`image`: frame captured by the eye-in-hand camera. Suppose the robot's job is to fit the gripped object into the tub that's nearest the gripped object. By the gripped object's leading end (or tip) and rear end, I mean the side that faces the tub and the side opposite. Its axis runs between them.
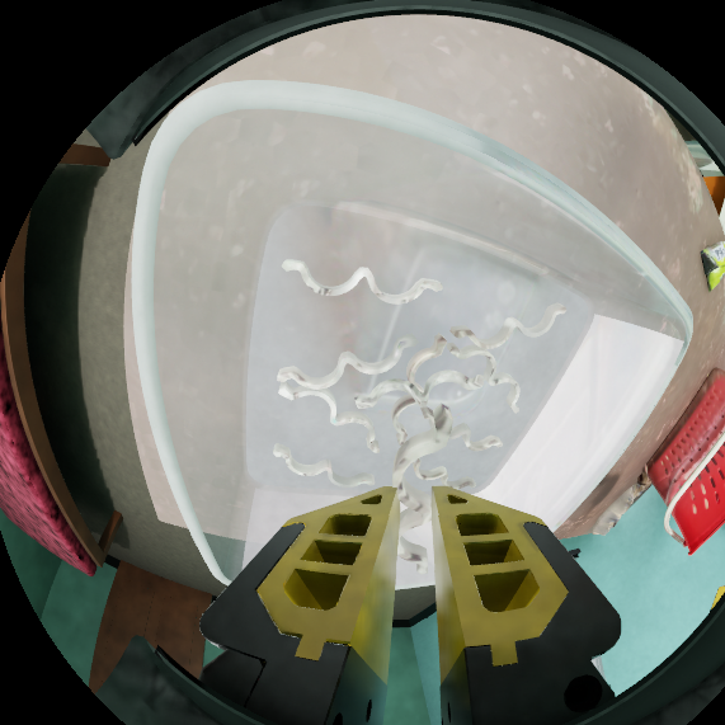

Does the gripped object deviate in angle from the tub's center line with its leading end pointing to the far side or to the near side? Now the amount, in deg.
13° to the far side
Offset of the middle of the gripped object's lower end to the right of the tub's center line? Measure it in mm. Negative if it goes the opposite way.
-18.0
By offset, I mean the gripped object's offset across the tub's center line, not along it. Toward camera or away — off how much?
17.8 mm toward the camera.
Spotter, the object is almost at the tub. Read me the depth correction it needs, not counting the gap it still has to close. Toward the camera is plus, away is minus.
-17.8 mm
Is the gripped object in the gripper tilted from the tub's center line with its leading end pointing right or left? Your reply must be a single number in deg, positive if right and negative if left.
10
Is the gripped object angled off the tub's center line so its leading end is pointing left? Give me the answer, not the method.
No
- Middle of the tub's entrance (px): (459, 488)
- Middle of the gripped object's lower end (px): (414, 500)
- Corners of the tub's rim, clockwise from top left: (172, 109), (695, 329), (518, 563), (228, 583)
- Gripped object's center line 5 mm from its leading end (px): (414, 510)
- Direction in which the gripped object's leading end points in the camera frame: [0.01, -0.45, 0.89]
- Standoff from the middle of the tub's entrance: 9.3 mm
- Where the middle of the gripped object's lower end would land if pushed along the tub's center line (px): (408, 481)
